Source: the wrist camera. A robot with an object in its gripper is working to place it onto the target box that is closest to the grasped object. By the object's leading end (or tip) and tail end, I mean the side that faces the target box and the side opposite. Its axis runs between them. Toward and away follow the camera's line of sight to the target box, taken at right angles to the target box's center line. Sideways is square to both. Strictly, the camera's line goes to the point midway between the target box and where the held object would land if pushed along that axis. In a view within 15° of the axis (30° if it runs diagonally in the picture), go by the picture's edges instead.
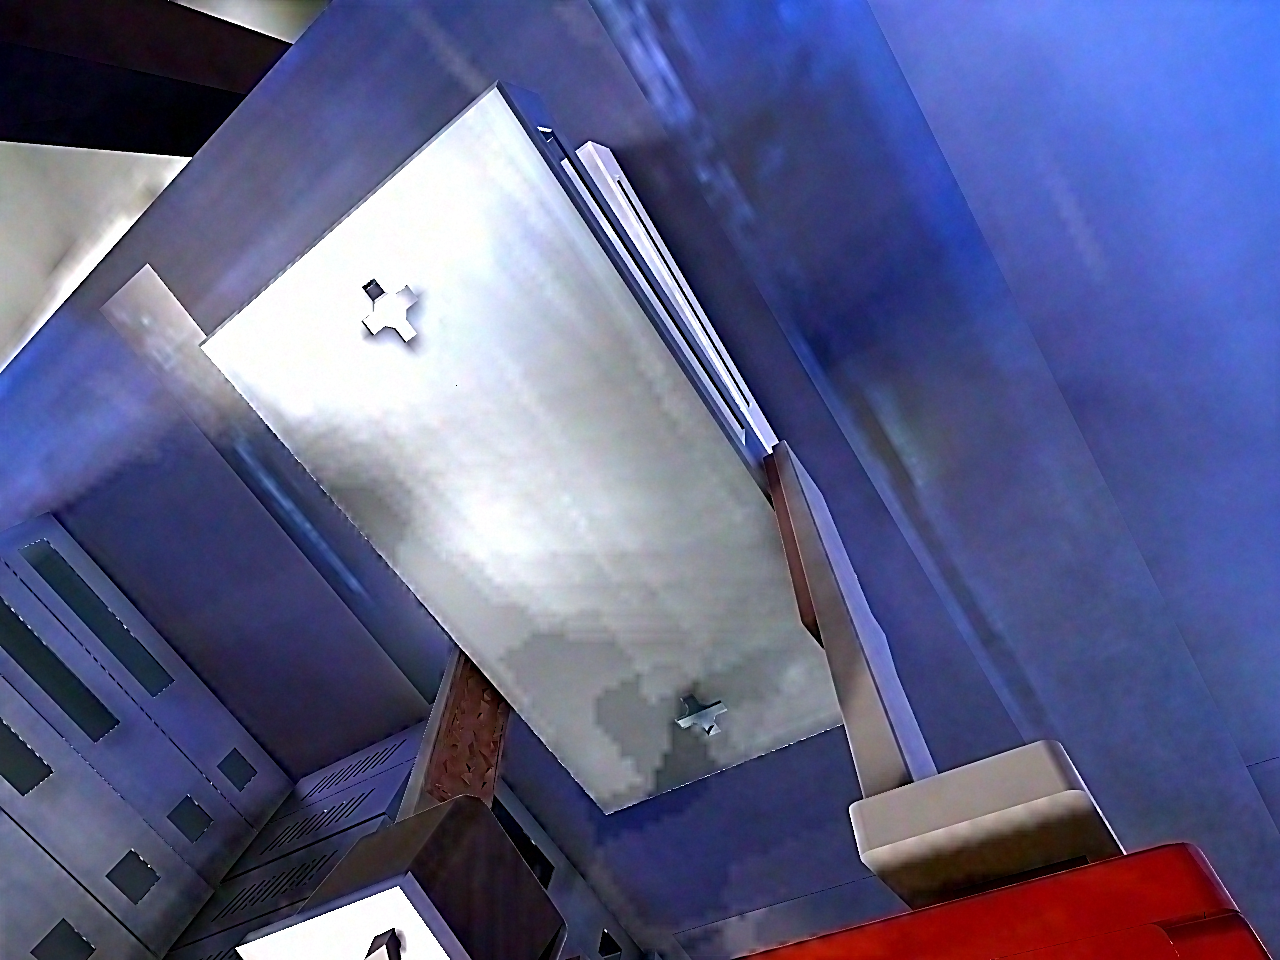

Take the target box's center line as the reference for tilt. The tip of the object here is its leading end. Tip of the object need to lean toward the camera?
No
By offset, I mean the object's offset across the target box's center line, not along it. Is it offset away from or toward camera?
Toward
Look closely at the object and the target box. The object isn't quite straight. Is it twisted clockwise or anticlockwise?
anticlockwise
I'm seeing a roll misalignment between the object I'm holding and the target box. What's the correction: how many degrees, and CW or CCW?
1.8° CW
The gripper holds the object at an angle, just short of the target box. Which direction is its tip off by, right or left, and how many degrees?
Left, 1.8 degrees
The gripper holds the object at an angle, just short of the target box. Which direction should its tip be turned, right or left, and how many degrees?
Right, 1.8 degrees
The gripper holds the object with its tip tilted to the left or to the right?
The tip is tilted to the left.
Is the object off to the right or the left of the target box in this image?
The left
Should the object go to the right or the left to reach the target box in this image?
The right
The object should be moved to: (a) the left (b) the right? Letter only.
b
